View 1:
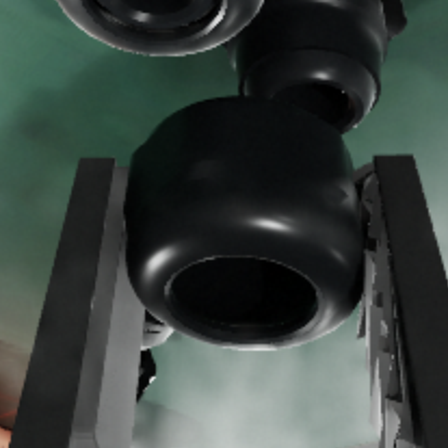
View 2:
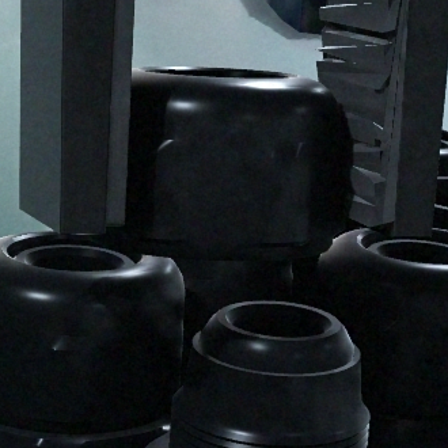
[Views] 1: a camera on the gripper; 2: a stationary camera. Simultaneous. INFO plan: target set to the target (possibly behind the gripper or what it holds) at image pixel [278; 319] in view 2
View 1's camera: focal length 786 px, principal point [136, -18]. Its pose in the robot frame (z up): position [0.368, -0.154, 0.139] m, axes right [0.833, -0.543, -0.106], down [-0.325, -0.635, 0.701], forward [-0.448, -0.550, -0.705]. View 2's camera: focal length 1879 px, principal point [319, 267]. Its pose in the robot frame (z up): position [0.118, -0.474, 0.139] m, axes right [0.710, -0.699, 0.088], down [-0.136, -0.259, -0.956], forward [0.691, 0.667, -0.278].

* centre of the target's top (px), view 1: [309, 110]
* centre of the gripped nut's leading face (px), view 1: [244, 168]
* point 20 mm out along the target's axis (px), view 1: [315, 204]
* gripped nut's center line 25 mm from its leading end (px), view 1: [243, 293]
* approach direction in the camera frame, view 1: [0.11, -0.70, 0.71]
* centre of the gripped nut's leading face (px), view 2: [211, 241]
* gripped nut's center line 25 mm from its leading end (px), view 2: [217, 82]
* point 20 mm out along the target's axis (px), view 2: [289, 199]
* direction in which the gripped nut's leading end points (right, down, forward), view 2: [-0.05, 0.99, 0.16]
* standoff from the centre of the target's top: 13 mm
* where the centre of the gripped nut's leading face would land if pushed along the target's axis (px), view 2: [205, 321]
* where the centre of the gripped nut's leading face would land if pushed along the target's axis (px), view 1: [245, 109]
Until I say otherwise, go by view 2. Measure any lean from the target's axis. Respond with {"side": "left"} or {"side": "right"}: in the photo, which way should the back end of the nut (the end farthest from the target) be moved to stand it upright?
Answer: {"side": "right"}
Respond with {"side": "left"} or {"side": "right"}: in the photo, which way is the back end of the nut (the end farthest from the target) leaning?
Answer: {"side": "left"}
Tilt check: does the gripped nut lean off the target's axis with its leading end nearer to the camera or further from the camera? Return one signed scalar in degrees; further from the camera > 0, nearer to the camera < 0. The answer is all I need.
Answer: -7
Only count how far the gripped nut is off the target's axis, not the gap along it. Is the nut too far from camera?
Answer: No
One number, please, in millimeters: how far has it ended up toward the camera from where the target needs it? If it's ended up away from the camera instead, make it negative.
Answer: +4 mm
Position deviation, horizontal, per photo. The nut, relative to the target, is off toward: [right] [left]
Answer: Left
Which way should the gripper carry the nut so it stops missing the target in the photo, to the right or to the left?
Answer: It should carry it to the right.
